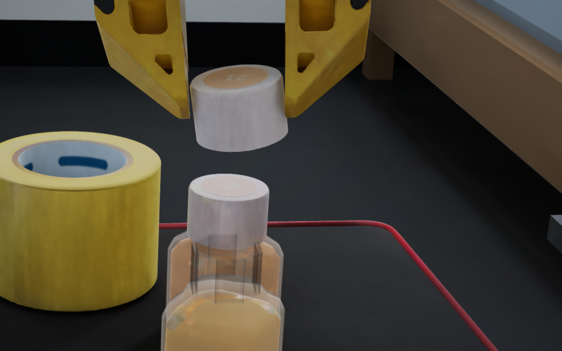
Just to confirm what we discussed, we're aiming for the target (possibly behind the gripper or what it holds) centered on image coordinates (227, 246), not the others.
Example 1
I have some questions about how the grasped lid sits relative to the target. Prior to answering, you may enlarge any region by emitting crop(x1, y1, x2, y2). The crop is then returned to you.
crop(80, 71, 360, 351)
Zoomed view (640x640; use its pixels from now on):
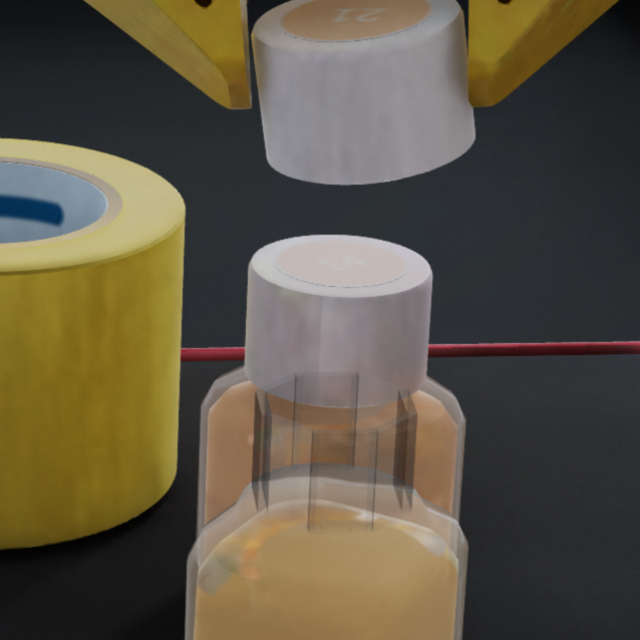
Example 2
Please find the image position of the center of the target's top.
[336, 401]
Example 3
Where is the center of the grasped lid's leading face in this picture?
[371, 147]
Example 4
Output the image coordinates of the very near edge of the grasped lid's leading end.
[370, 185]
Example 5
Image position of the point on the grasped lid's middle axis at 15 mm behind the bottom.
[359, 42]
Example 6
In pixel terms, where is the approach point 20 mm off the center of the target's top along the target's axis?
[343, 266]
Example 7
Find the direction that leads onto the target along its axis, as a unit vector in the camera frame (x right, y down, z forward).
[-0.06, 0.94, 0.34]
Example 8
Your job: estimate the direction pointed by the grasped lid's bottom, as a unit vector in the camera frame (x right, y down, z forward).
[0.09, 0.92, 0.38]
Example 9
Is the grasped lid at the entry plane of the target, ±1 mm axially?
No
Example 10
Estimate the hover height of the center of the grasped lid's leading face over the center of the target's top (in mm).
36.4 mm
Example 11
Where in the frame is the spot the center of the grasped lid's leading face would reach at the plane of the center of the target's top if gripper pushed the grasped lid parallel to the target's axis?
[357, 395]
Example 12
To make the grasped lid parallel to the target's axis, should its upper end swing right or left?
Right
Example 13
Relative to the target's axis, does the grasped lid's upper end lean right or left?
Left
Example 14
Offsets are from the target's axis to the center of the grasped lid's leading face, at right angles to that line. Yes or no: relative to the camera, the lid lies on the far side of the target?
Yes
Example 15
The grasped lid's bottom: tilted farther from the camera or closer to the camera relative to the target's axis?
Farther
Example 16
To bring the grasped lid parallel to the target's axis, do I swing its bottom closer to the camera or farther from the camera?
Closer
